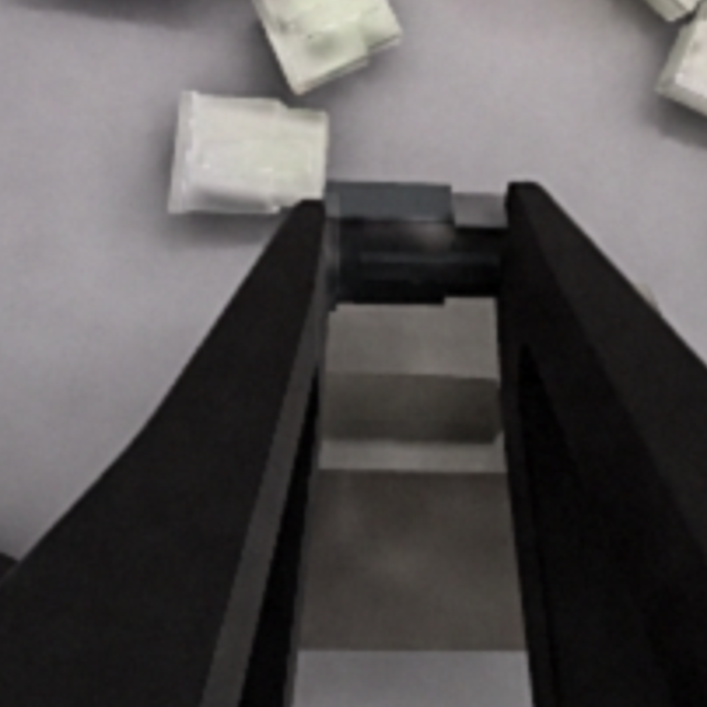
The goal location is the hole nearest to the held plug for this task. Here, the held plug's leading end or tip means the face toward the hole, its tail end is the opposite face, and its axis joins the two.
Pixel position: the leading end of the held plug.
[411, 290]
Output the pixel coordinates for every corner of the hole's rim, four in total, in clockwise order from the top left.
[311, 371], [497, 376], [508, 445], [300, 440]
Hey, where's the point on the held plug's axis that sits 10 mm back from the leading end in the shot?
[418, 217]
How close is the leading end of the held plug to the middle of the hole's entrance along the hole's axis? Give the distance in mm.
15.7 mm
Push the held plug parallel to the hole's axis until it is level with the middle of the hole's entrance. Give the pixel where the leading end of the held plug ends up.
[404, 403]
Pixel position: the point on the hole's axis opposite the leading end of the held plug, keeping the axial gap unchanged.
[412, 292]
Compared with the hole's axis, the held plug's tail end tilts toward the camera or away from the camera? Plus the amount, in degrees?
7° toward
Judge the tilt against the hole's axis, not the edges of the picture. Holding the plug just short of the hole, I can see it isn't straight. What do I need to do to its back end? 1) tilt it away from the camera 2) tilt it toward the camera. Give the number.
1
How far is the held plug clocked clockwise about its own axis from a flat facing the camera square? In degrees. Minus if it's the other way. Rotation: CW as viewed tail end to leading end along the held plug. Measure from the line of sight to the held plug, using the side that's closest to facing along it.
-5
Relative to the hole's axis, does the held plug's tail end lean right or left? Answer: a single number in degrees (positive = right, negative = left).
1
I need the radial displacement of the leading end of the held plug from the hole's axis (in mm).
0.4
